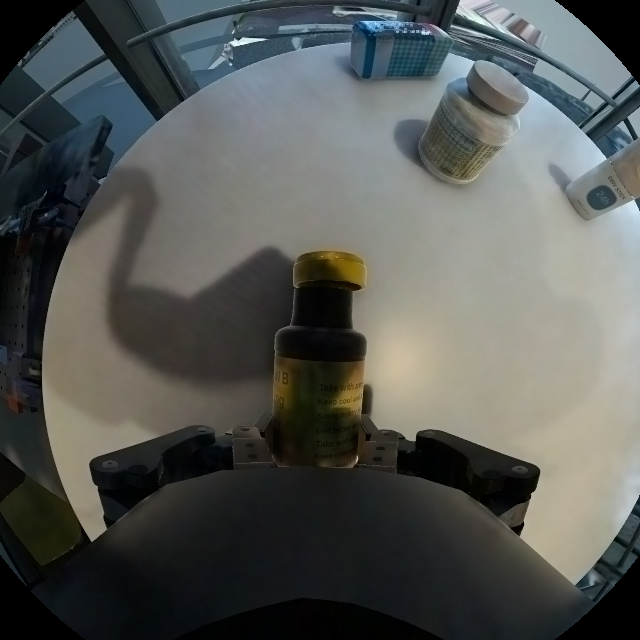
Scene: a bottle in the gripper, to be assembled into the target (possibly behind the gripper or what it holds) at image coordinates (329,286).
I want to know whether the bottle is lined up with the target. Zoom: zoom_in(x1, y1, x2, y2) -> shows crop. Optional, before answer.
zoom_in(130, 220, 410, 500)
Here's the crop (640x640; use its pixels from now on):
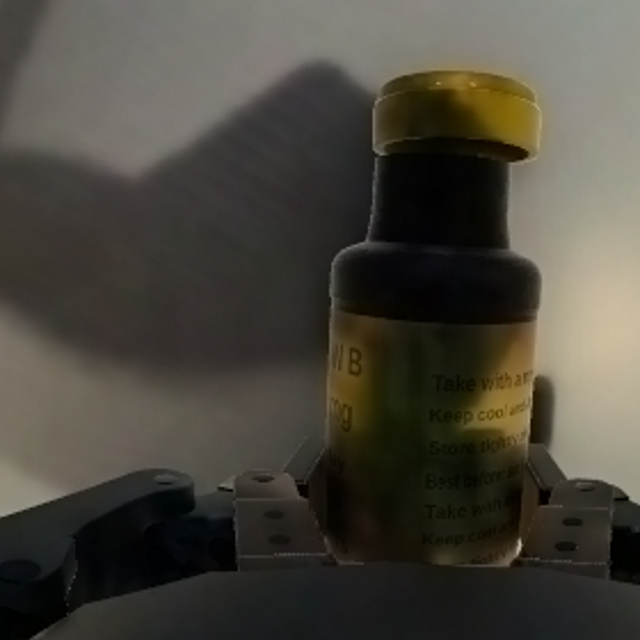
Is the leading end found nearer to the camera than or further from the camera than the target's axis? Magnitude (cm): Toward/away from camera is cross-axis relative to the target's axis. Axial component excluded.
Hard to tell from this view: probably between 0.90 cm nearer and 0.50 cm further. I'd look again from closer, or from another side.
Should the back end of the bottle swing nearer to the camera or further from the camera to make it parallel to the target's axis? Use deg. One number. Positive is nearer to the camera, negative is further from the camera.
1
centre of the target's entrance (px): (455, 152)
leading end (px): (443, 163)
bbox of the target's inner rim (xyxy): [382, 137, 529, 165]
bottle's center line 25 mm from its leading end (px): (437, 269)
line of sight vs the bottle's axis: 82°
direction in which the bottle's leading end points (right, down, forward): [0.06, -1.00, 0.04]
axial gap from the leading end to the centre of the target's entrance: 0.37 cm
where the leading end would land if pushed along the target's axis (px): (443, 148)
